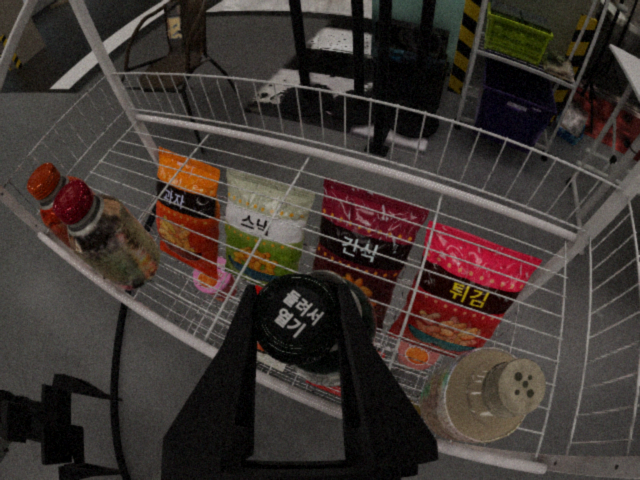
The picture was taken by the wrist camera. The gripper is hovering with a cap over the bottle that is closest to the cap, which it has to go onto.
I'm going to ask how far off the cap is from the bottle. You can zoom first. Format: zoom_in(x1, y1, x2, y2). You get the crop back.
zoom_in(210, 210, 420, 420)
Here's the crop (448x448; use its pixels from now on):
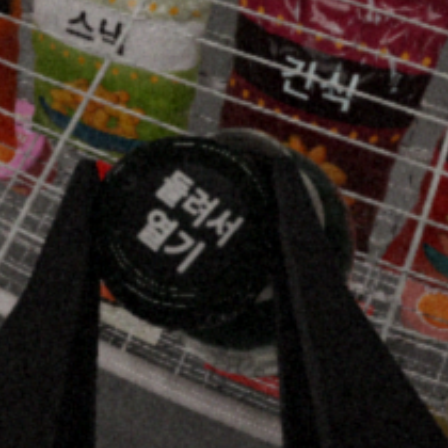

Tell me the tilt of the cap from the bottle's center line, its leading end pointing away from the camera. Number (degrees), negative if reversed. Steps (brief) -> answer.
If it were straight, the cap would be seen about 17° from end-on
It's seen about 15° from end-on
Its top leans 17 - 15 = 2° nearer to the camera, so its leading end points further from the camera
Answer: 2

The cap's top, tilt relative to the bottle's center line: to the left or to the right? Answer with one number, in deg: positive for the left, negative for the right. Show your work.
Leading end at [185, 243]
10 mm back along its center line: [184, 230]
If it were straight, that would be at [178, 229]
The difference has a component of 6.1 px to the right
At about 5.1 px/mm, that's 6.1 / 5.1 = 1.2 mm
Its top leans asin(1.2 / 10) = 7° that way, so its leading end points to the left
Answer: -7

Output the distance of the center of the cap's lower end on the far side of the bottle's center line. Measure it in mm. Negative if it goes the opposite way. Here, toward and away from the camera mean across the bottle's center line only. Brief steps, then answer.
Leading end at [185, 243], bottle at [233, 188]
Gap along the axis ≈ 12.2 mm
Pushed straight on, it lands at [192, 257]
Its miss has a component of 52.4 px nearer to the camera
Scale that way ≈ 4.15 px/mm
Offset = 52.4 / 4.15 = 12.6 mm
Answer: -12.6
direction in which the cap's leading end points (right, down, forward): [-0.06, 0.49, 0.87]
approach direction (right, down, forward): [0.07, 0.50, 0.87]
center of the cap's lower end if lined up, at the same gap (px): [229, 169]
